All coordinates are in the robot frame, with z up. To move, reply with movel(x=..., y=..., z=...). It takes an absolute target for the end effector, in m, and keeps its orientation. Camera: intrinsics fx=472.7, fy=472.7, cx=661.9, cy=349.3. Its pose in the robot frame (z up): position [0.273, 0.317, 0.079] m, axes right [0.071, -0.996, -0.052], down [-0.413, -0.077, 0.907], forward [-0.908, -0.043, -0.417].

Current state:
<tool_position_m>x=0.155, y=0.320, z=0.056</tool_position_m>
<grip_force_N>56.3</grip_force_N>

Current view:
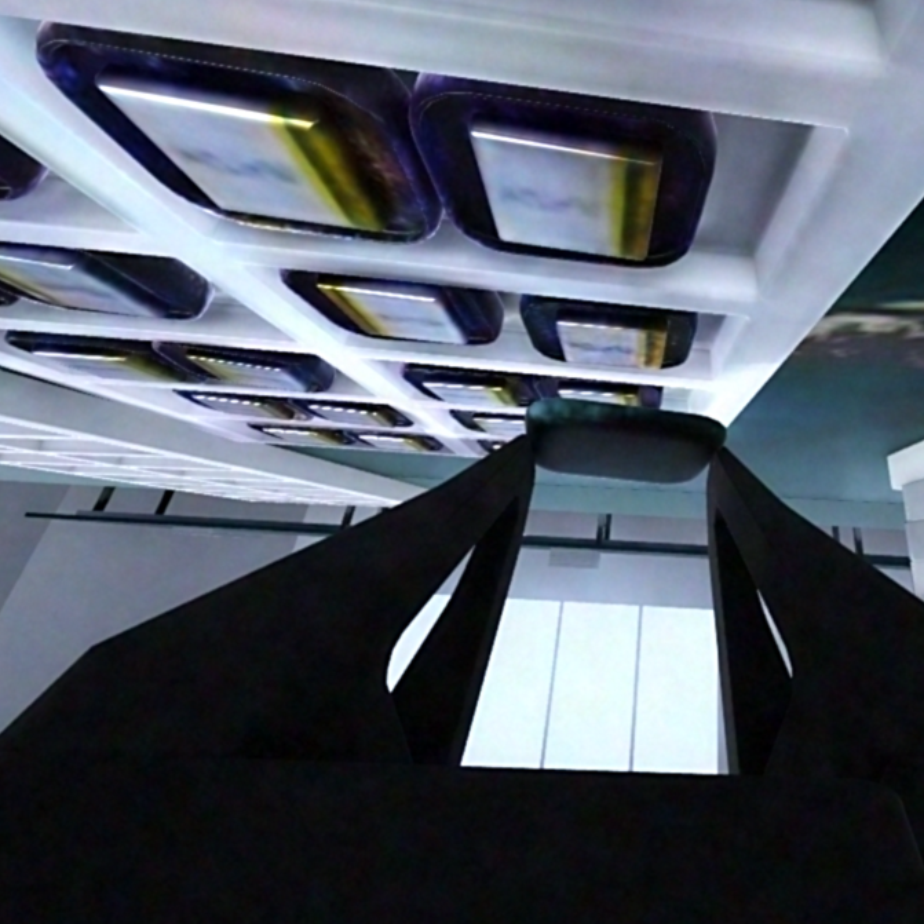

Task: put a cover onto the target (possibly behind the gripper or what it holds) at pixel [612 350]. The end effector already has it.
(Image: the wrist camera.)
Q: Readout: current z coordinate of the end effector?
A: 0.056

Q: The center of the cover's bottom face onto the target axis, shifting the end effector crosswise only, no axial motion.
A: movel(x=0.148, y=0.325, z=0.056)

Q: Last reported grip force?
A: 56.3 N

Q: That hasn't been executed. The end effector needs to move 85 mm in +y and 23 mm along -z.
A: movel(x=0.155, y=0.405, z=0.033)
